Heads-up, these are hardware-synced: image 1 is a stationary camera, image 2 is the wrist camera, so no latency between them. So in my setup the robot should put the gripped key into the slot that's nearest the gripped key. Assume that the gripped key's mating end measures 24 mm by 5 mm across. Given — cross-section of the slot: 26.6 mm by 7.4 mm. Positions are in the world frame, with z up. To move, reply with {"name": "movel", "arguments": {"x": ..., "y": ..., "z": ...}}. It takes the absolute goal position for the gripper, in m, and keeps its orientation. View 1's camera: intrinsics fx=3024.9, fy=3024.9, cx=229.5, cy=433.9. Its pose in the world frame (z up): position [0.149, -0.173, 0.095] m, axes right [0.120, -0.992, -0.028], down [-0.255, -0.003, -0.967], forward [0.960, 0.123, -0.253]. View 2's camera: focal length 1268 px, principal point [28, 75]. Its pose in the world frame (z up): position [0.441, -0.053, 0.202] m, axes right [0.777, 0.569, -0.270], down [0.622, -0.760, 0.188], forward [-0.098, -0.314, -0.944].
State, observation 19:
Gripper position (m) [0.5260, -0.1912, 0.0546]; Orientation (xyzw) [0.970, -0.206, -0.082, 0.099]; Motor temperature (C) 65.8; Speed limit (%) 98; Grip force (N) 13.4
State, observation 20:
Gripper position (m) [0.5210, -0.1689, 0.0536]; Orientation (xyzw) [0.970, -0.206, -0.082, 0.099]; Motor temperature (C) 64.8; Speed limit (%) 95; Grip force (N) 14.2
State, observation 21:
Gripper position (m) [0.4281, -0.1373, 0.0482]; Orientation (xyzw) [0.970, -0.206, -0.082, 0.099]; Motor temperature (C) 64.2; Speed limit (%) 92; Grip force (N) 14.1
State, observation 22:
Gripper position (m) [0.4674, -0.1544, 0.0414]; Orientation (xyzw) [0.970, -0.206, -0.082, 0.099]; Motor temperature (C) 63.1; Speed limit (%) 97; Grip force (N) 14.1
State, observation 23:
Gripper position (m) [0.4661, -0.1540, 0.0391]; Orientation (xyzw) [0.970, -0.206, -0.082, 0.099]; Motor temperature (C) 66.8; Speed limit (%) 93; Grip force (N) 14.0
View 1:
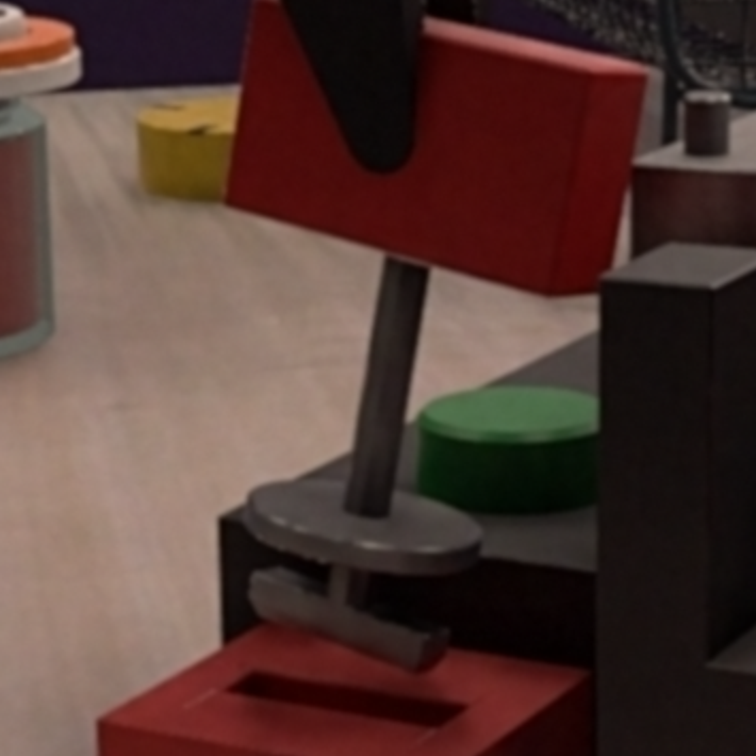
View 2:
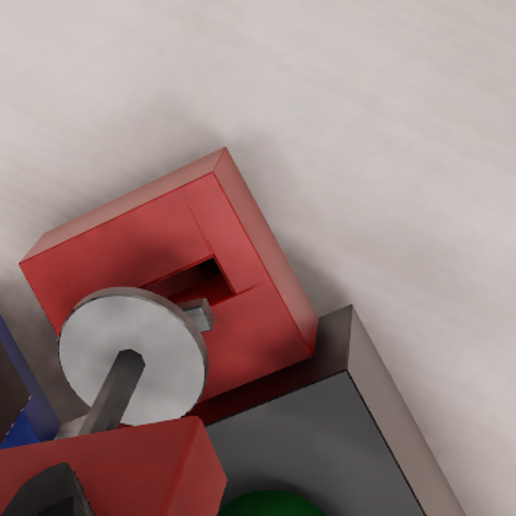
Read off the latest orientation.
[0.970, -0.206, -0.082, 0.099]

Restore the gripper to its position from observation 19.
{"name": "movel", "arguments": {"x": 0.5260, "y": -0.1912, "z": 0.0546}}

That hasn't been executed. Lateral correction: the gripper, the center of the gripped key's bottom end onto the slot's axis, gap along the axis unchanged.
{"name": "movel", "arguments": {"x": 0.4661, "y": -0.1538, "z": 0.0391}}

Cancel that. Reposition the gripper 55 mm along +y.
{"name": "movel", "arguments": {"x": 0.4661, "y": -0.0990, "z": 0.0391}}
